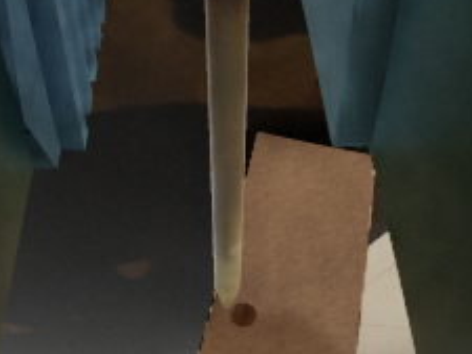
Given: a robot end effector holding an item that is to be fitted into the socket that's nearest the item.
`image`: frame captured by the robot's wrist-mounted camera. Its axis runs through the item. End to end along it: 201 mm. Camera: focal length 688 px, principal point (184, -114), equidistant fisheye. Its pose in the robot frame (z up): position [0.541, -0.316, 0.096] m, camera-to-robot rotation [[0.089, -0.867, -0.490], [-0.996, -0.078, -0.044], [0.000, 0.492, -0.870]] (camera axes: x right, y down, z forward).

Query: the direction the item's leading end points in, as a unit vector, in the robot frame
[-0.99, -0.14, -0.06]

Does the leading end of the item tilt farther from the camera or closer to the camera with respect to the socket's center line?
farther

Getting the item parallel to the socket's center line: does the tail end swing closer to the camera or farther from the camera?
farther

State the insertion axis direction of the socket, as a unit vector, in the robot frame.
[-1.00, 0.00, 0.00]

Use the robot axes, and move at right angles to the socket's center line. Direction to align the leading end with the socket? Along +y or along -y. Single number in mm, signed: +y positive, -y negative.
-4.9

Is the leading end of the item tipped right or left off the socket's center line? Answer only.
right

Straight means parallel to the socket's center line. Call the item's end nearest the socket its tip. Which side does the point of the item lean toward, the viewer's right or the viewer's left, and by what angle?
The viewer's right, 7°

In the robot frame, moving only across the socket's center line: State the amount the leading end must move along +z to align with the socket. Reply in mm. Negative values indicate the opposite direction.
0.4

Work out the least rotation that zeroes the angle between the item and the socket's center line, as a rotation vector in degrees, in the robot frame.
[0, 3, -8]

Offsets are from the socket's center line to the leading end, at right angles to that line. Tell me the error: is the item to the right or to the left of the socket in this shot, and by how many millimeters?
To the left, 4.7 millimeters

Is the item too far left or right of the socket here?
left
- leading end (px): (227, 304)
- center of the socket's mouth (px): (243, 314)
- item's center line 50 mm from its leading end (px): (225, 210)
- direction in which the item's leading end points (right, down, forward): [0.05, 0.84, 0.54]
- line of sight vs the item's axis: 22°
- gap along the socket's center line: 5.4 mm
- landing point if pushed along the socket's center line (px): (224, 313)
